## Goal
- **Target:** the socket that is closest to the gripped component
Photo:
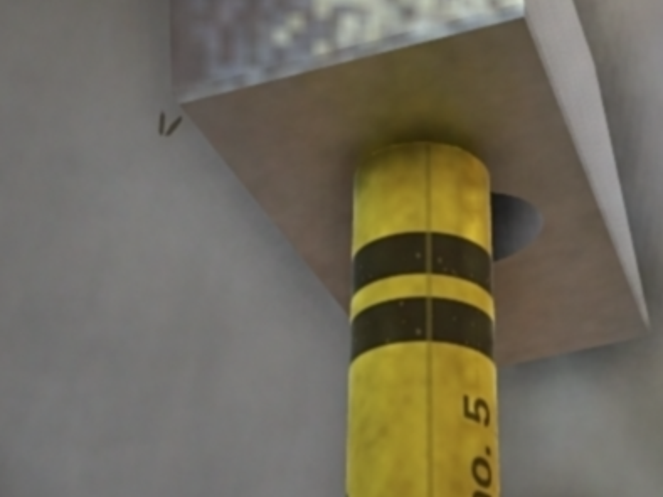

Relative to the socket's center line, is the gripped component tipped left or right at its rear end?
Left
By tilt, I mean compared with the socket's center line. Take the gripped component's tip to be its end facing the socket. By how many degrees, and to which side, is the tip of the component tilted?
6° to the right
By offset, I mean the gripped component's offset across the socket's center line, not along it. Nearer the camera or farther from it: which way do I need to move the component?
Farther from it.
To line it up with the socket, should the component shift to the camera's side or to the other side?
the other side
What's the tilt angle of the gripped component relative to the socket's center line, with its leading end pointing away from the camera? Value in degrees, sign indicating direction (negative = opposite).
1
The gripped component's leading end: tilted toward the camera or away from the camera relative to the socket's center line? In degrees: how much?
Away, 1°
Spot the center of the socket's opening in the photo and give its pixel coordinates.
[463, 232]
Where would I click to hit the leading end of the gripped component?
[421, 173]
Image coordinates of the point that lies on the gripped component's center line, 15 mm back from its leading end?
[422, 409]
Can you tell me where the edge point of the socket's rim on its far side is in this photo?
[468, 267]
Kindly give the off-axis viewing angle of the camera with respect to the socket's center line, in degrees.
63°
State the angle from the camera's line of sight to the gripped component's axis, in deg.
60°
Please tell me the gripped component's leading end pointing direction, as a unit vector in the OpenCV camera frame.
[0.00, -0.82, 0.57]
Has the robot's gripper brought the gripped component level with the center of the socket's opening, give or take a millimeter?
Yes
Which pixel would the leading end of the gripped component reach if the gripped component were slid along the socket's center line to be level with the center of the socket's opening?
[420, 166]
